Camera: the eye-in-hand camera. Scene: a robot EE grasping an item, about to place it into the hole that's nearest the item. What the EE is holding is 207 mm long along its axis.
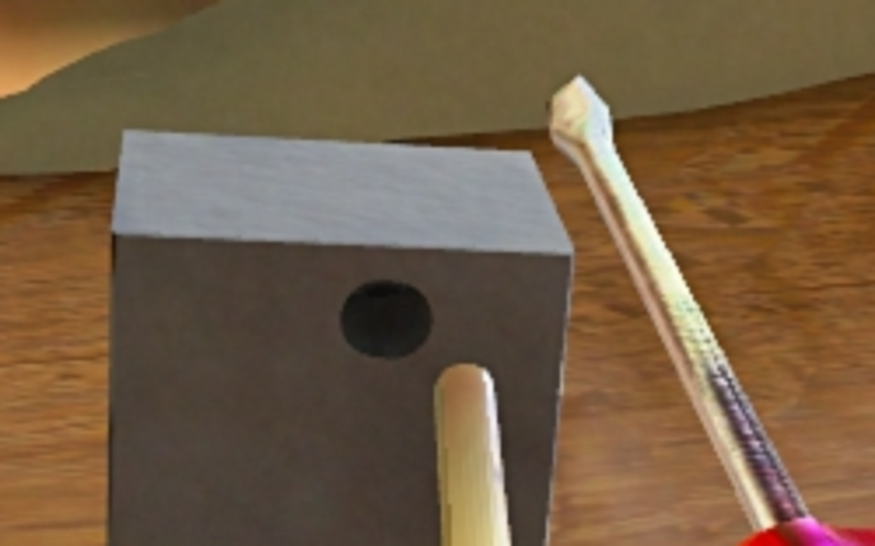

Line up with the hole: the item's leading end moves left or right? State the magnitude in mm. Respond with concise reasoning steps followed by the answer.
Leading end at (464, 387), hole at (386, 320)
Gap along the axis ≈ 22.8 mm
Pushed straight in, it lands at (438, 288)
Its miss has a component of 57.2 px right
Scale that way ≈ 11.8 px/mm
Offset = 57.2 / 11.8 = 4.8 mm
=> left, 4.8 mm

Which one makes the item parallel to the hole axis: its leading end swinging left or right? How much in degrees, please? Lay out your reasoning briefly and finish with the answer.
Leading end at (464, 387)
10 mm back along its center line: (462, 448)
If it were straight, that would be at (478, 439)
The difference has a component of 17.7 px left
At about 13.9 px/mm, that's 17.7 / 13.9 = 1.3 mm
Its back end leans asin(1.3 / 10) = 7° that way, so its leading end points right
=> left, 7 degrees

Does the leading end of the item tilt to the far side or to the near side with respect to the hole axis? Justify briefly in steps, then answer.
If it were straight, the item would be seen about 23° from end-on
It's seen about 26° from end-on
Its back end leans 26 - 23 = 3° to the far side, so its leading end points to the near side
=> near side

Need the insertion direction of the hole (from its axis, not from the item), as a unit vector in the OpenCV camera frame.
[-0.19, -0.38, 0.90]

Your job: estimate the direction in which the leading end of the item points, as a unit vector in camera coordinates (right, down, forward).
[-0.08, -0.45, 0.89]
